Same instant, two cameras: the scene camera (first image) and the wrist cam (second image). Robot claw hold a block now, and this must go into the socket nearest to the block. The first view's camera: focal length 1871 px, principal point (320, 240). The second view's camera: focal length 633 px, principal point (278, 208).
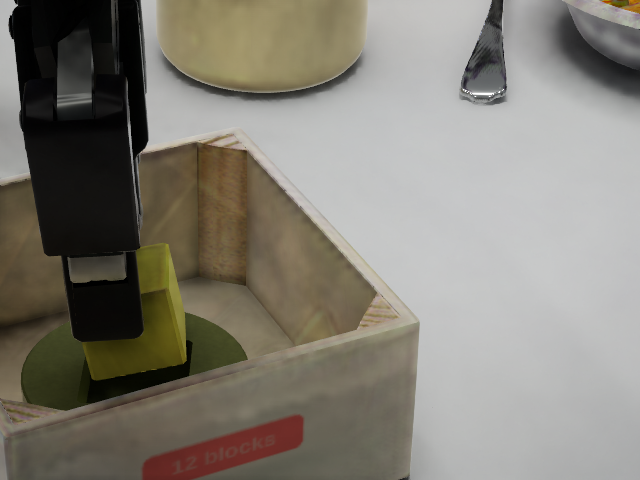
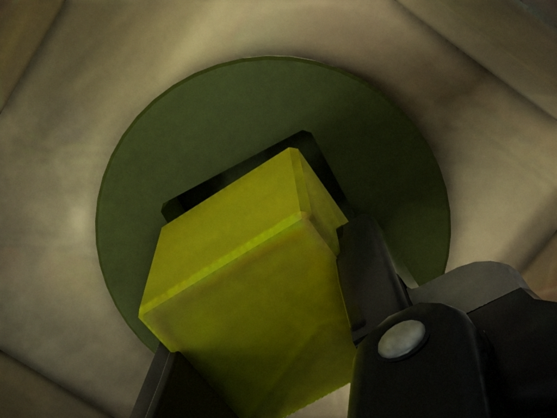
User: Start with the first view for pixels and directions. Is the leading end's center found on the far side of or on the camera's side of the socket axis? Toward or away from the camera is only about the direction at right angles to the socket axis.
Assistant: camera's side

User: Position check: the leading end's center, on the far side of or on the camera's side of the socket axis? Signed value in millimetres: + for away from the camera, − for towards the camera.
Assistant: -0.7

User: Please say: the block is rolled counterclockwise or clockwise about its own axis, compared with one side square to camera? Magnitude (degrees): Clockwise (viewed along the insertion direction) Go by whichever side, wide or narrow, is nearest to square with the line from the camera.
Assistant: 8° clockwise

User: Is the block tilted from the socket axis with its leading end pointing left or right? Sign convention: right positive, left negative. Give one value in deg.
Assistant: 11

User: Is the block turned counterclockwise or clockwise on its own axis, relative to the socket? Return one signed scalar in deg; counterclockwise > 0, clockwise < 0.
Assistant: 5

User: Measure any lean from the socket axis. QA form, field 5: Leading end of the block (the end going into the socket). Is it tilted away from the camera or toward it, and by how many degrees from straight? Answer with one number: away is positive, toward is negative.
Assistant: -4°

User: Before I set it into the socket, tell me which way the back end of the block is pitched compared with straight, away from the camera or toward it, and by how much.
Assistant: Away from the camera by 4°
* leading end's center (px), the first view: (139, 347)
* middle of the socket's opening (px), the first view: (136, 370)
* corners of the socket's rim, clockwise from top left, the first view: (88, 337), (192, 340), (185, 405), (76, 402)
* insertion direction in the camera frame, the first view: [-0.03, 0.84, 0.54]
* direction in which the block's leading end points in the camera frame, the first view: [0.17, 0.85, 0.50]
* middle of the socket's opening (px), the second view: (272, 239)
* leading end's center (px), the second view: (270, 246)
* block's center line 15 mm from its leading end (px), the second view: (273, 289)
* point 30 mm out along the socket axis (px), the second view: (269, 294)
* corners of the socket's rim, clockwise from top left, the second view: (157, 206), (309, 125), (385, 271), (239, 343)
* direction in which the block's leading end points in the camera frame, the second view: [-0.04, -0.43, 0.90]
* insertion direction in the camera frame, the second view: [0.01, -0.24, 0.97]
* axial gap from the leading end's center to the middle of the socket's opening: 9.6 mm
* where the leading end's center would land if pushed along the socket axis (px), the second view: (271, 232)
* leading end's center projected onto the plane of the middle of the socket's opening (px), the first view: (140, 371)
